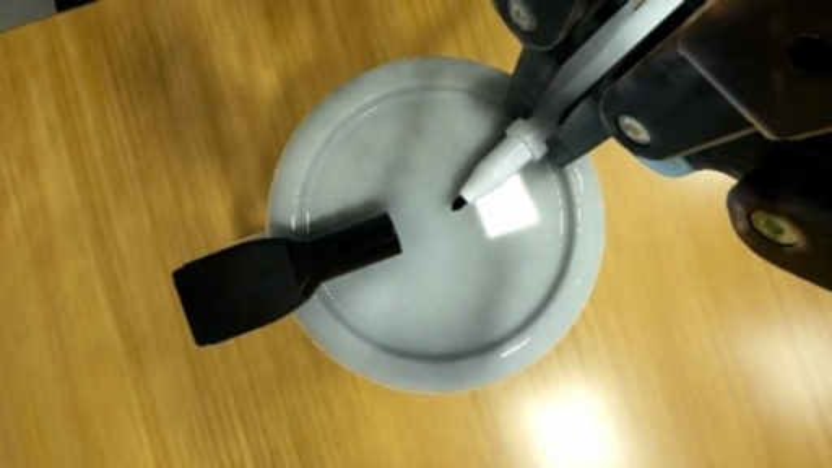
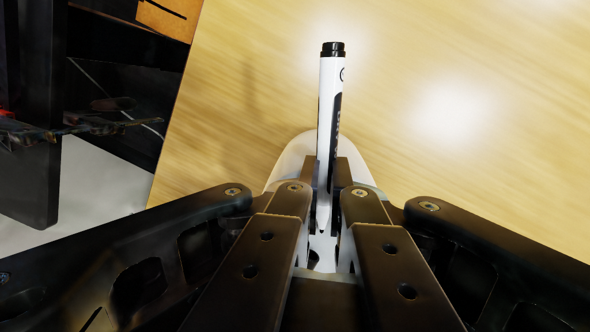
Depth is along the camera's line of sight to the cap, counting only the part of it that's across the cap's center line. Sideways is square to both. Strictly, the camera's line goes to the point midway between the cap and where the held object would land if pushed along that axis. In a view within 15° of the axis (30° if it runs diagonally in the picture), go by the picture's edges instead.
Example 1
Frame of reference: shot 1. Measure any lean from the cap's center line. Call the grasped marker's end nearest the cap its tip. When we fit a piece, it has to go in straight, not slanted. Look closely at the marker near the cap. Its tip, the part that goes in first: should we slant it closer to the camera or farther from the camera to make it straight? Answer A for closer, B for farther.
A
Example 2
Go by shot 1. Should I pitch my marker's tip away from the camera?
No.
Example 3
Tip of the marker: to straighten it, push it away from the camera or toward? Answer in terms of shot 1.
Toward
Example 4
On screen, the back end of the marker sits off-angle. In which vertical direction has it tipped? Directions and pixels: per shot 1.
Up
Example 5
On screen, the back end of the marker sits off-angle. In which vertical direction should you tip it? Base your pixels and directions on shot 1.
Down
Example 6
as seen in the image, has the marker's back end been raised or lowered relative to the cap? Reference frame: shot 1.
it's been raised.
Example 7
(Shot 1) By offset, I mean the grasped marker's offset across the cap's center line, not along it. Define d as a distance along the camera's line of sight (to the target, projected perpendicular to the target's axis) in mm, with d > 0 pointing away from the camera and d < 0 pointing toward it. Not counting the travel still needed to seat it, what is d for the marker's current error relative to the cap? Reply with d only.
3.6
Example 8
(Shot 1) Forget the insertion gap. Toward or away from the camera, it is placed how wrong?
Too far away from the camera
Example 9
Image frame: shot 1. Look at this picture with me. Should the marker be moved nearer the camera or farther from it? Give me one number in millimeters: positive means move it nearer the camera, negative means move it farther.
+3.6 mm
